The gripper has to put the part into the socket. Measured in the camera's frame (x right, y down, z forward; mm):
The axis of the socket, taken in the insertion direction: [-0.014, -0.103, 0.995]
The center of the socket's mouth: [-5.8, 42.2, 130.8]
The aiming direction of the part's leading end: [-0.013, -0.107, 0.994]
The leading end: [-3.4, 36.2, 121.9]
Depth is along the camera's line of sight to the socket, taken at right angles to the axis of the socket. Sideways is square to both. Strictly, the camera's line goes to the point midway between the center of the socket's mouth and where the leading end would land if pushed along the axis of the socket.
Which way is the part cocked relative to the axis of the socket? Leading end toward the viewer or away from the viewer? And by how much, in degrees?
0 deg

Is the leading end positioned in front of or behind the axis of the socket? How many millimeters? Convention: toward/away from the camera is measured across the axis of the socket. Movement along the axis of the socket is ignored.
in front, 7.1 mm

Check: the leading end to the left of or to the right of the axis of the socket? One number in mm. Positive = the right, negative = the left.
2.0
